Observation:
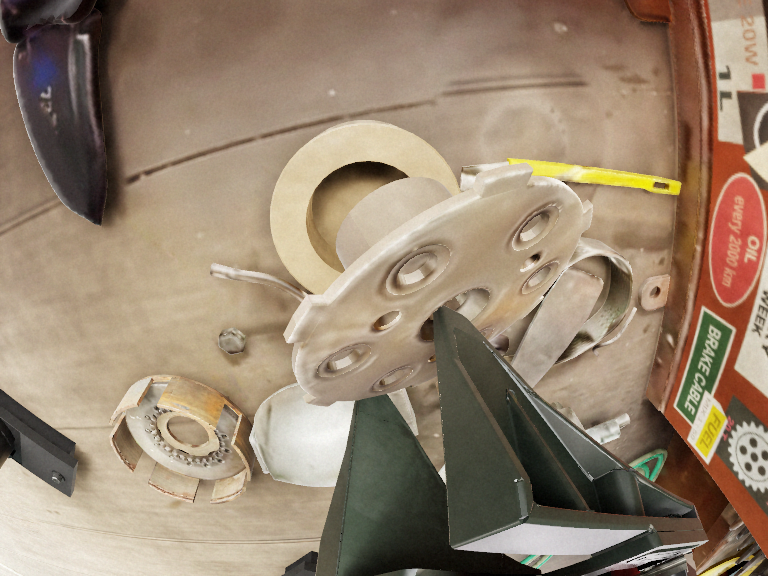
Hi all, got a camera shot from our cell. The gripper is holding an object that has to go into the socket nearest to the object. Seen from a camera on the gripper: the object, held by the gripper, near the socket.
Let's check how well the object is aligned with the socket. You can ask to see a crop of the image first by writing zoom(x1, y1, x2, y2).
zoom(250, 80, 510, 340)
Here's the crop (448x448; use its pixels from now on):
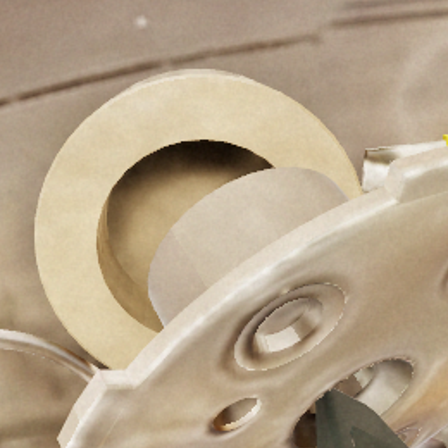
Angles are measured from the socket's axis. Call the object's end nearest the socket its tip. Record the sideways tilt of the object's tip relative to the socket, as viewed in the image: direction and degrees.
Left, 17°
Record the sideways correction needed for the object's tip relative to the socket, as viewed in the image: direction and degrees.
Right, 17°
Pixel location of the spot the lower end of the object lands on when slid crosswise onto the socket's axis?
[205, 271]
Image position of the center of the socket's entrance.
[202, 244]
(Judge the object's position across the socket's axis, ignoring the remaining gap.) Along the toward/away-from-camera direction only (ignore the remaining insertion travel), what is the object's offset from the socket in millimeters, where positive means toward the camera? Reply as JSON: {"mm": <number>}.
{"mm": 2.0}
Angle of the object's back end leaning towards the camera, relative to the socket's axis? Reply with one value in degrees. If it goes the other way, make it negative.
-34
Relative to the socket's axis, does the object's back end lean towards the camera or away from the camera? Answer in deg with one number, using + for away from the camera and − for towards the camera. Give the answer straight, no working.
+34
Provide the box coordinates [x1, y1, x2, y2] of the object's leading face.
[148, 165, 343, 328]
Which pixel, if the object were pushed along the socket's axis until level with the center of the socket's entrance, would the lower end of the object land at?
[241, 228]
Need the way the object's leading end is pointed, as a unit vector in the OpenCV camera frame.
[-0.44, -0.75, 0.49]
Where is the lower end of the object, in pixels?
[250, 253]
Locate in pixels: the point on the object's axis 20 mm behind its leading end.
[295, 319]
